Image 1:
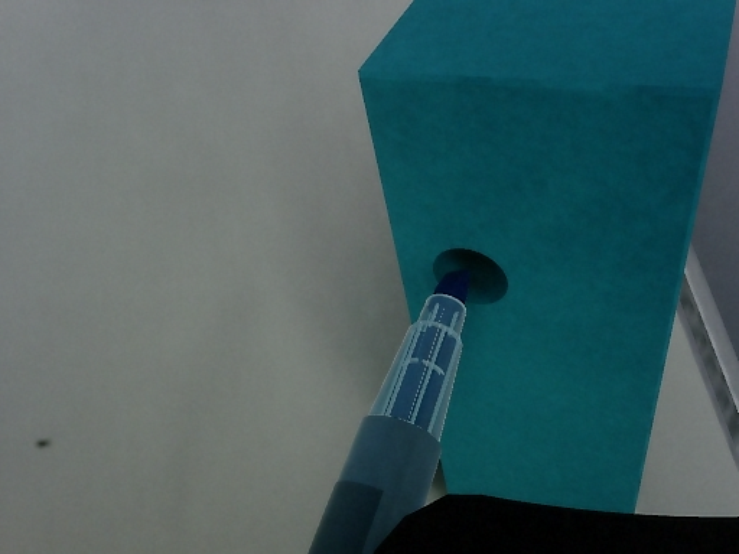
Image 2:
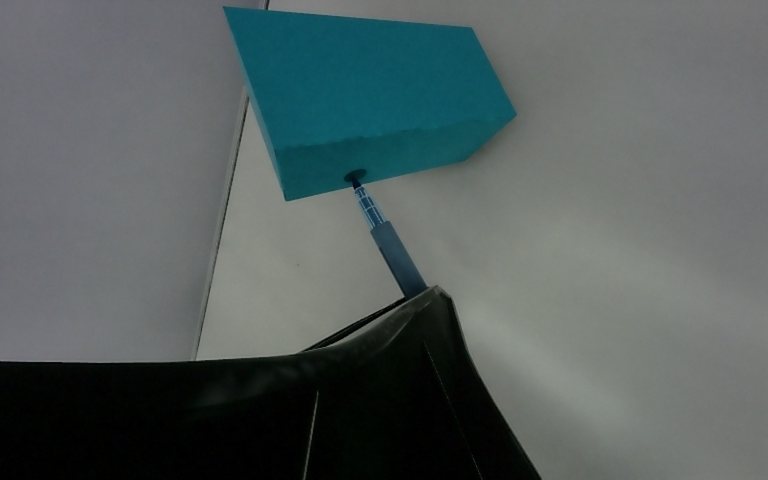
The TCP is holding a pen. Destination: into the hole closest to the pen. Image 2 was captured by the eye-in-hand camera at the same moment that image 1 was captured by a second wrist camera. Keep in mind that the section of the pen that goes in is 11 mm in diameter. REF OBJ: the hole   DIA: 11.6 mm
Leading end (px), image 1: (458, 271)
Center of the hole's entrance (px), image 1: (469, 277)
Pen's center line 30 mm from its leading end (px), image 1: (393, 458)
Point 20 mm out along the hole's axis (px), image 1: (422, 383)
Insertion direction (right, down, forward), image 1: [0.40, -0.70, 0.59]
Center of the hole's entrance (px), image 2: (355, 175)
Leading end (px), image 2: (352, 178)
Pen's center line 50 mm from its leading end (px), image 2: (404, 269)
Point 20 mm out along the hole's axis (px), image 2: (370, 213)
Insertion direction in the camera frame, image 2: [-0.37, -0.92, 0.12]
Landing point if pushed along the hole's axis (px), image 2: (352, 177)
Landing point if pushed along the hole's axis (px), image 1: (459, 269)
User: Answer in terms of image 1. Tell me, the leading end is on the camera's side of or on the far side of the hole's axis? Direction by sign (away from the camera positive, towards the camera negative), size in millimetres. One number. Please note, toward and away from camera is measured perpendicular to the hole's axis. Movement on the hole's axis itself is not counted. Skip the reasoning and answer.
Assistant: -0.6
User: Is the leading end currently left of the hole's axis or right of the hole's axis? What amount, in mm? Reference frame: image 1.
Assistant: Left, 1.8 mm
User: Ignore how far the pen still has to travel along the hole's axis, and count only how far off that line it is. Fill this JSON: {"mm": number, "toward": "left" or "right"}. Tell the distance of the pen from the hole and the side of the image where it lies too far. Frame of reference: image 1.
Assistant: {"mm": 1.8, "toward": "left"}
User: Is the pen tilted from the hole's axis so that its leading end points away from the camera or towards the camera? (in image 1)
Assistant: Towards
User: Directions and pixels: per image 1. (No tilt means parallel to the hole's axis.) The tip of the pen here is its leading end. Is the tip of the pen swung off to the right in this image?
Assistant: No.
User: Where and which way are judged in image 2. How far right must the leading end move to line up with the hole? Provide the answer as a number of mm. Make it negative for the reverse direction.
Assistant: 1.7
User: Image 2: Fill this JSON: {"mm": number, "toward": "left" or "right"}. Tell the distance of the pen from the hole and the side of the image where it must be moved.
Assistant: {"mm": 1.7, "toward": "right"}
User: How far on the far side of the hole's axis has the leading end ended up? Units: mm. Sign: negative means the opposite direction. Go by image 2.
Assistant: 0.9
